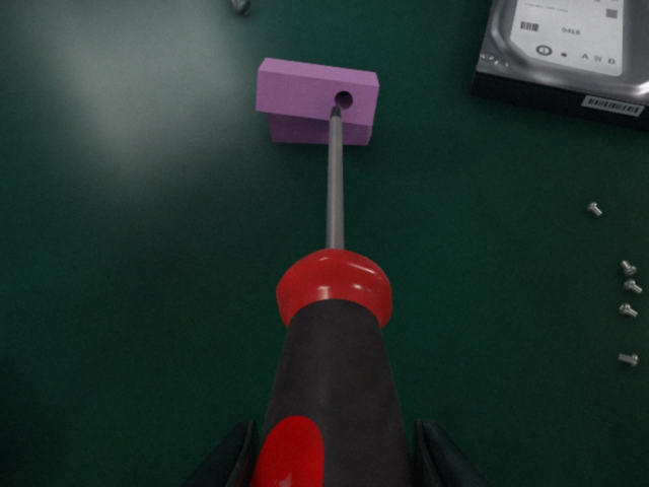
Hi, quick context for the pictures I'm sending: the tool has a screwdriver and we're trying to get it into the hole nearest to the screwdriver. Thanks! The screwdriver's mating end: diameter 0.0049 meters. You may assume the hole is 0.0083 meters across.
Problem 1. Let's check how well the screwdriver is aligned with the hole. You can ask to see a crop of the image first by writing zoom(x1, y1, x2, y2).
zoom(290, 40, 400, 150)
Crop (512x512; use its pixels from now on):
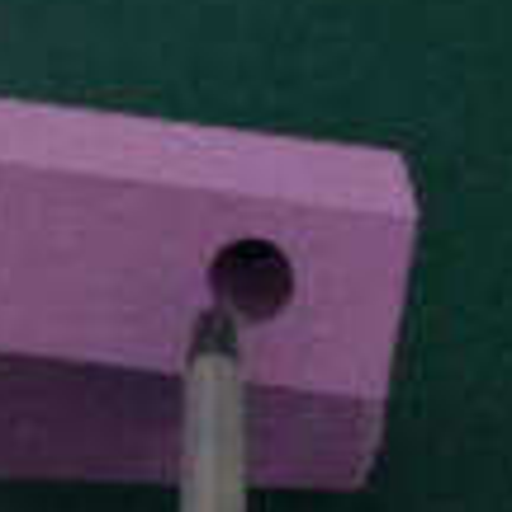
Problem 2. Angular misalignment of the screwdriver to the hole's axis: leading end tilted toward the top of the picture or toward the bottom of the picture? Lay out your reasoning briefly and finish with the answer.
Leading end at [213, 313]
30 mm back along its center line: [209, 468]
If it were straight, that would be at [211, 421]
The difference has a component of 48.5 px toward the bottom of the picture
At about 12.55 px/mm, that's 48.5 / 12.55 = 3.9 mm
Its tail end leans asin(3.9 / 30) = 7° that way, so its leading end points toward the top of the picture
Final answer: up
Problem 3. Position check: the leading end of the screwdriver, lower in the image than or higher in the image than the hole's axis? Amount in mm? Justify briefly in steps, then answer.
Leading end at [213, 313], hole at [250, 281]
Gap along the axis ≈ 20.7 mm
Pushed straight in, it lands at [214, 253]
Its miss has a component of 28.1 px toward the top of the picture
Scale that way ≈ 10.52 px/mm
Offset = 28.1 / 10.52 = 2.7 mm
Final answer: 2.7 mm higher
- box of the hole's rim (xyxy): [207, 238, 293, 323]
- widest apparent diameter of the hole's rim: 87 px
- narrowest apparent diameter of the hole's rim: 86 px
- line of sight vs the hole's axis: 15°
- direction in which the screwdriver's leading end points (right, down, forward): [0.03, -0.62, 0.79]
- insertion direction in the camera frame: [0.02, -0.51, 0.86]
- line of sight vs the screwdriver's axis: 23°
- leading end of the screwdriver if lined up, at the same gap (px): [252, 343]
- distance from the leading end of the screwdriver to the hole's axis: 4.4 mm
